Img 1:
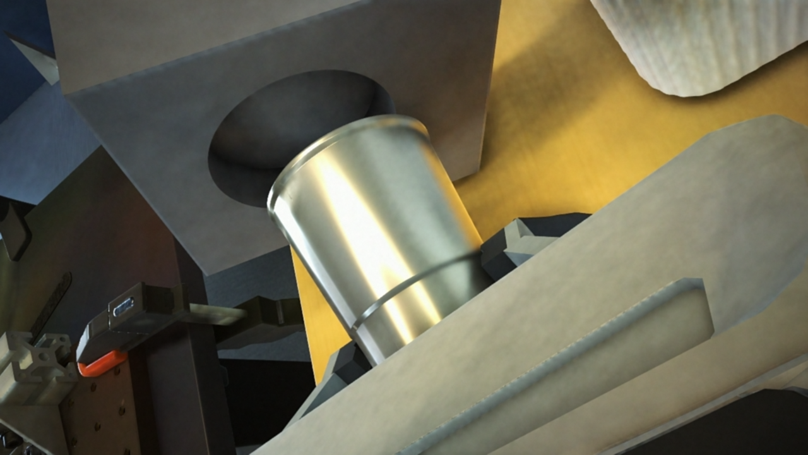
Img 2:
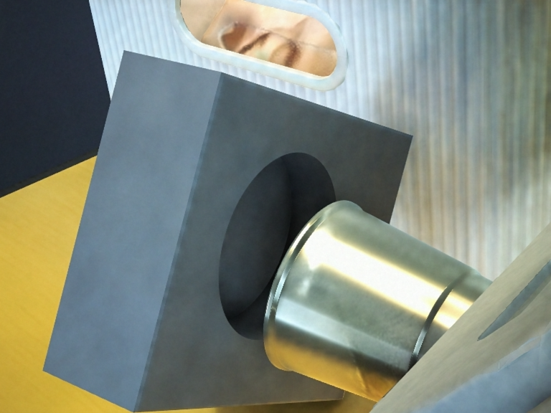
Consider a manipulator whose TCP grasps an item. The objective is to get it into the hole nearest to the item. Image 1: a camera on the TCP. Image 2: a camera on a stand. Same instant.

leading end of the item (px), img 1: (350, 176)
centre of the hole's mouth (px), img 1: (307, 147)
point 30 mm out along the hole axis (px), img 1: (336, 213)
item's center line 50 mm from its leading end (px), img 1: (418, 292)
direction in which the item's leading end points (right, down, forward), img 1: [-0.48, -0.80, 0.37]
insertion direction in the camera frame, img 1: [-0.40, -0.79, 0.47]
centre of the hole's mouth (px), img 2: (281, 247)
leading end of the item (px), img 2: (315, 284)
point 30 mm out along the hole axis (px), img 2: (351, 269)
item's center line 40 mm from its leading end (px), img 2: (413, 328)
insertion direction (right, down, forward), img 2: [-0.79, -0.24, 0.56]
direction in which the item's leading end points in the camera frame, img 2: [-0.81, -0.34, 0.48]
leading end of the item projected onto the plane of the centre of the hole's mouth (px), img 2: (290, 276)
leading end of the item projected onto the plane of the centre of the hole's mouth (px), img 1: (339, 154)
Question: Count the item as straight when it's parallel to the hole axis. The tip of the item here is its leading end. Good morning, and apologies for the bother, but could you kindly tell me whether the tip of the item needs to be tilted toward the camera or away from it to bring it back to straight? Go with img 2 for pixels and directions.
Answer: Away
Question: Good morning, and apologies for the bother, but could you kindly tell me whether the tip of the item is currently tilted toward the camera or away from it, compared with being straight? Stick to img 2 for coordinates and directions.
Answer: Toward
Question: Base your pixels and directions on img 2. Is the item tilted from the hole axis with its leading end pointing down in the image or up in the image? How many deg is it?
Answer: up, 5°
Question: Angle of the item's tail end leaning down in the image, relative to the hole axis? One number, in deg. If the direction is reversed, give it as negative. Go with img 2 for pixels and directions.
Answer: 5
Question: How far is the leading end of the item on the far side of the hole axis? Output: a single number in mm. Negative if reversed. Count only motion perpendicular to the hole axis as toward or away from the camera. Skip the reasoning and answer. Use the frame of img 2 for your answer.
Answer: 11.8
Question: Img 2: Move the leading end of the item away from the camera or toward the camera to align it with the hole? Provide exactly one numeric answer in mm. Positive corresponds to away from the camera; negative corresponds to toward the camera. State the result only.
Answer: -11.8
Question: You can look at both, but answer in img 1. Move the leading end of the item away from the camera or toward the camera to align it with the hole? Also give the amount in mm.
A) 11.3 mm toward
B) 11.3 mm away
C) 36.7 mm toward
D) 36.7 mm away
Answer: A
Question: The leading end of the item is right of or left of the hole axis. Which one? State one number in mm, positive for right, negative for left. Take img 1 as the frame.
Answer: 9.6
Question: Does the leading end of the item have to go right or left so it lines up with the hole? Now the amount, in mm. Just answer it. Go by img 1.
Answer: left, 9.6 mm
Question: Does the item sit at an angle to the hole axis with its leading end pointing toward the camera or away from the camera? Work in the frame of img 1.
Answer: toward
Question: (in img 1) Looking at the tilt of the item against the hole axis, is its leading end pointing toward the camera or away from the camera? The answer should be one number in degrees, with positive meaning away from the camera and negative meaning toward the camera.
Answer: -6
